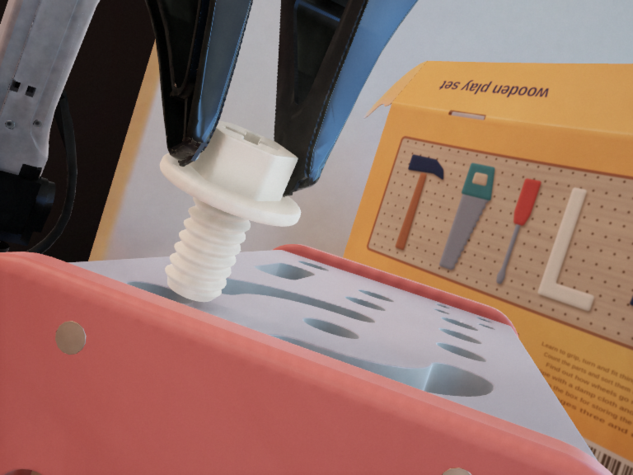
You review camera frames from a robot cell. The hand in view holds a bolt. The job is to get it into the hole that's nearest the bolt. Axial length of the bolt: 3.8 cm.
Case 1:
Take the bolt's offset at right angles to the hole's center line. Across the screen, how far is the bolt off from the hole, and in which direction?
7 mm to the right
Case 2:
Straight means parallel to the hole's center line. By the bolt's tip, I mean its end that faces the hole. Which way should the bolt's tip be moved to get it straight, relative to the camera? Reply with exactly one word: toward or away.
toward
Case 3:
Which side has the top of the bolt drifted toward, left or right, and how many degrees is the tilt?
Right, 4°
